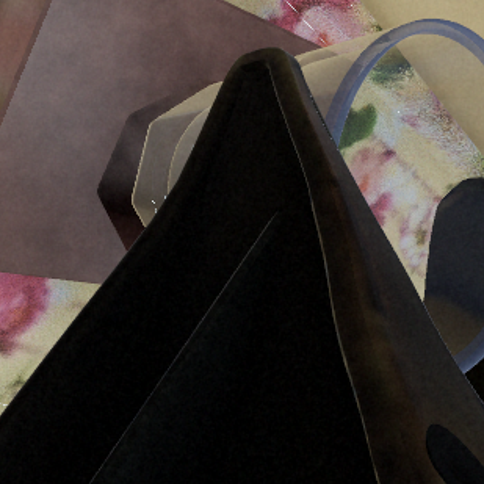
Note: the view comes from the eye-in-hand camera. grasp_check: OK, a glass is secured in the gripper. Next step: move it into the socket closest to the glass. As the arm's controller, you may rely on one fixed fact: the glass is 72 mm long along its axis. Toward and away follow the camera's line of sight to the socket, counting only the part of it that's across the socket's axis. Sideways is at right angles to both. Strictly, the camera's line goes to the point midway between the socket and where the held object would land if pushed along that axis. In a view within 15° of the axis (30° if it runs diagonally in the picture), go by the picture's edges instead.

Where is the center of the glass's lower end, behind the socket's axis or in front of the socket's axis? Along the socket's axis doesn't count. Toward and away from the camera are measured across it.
In front
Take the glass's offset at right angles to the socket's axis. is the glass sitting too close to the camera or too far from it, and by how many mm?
too close to the camera, 5.2 mm
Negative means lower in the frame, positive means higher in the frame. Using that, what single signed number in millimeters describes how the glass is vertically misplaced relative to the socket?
+1.8 mm
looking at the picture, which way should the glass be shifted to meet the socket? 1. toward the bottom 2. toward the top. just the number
1
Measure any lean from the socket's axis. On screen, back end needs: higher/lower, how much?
Lower, 21°
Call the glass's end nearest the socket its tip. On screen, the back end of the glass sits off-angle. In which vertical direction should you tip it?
Down
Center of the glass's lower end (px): (216, 181)
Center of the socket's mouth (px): (200, 176)
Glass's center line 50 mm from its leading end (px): (359, 191)
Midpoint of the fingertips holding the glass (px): (419, 124)
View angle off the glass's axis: 35 degrees
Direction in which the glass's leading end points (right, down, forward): [-0.70, 0.03, 0.71]
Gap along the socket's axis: 15.3 mm
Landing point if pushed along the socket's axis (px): (193, 160)
